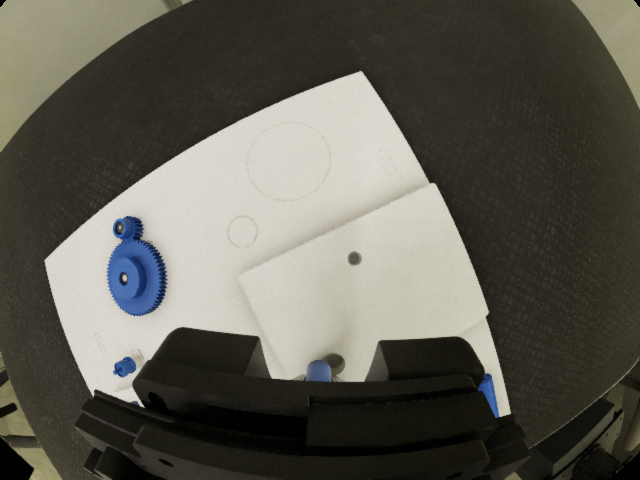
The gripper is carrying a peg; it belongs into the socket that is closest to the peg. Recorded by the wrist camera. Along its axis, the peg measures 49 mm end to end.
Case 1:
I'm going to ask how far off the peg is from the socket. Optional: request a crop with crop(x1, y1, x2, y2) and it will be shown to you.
crop(270, 330, 370, 430)
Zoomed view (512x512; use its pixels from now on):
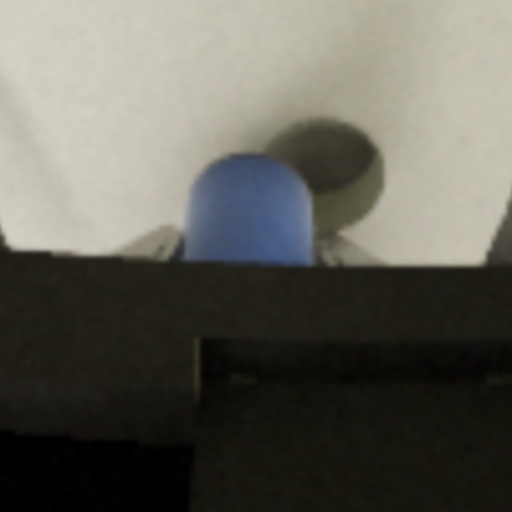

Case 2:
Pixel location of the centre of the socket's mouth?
[320, 177]

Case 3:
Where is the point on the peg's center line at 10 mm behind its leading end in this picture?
[247, 238]

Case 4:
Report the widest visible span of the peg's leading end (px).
125

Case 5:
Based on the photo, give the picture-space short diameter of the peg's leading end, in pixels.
110

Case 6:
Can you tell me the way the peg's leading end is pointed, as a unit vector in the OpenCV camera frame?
[0.01, 0.07, 1.00]

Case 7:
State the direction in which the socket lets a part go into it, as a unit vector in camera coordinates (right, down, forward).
[0.02, 0.06, 1.00]

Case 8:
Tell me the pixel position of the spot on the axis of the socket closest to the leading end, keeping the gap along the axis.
[321, 190]

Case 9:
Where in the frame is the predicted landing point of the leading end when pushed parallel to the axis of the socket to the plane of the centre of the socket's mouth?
[249, 193]

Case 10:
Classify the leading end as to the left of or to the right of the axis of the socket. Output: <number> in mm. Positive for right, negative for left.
-9.3

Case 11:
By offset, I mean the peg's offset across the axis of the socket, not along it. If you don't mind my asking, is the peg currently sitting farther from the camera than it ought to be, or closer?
farther

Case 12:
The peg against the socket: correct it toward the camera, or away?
toward the camera
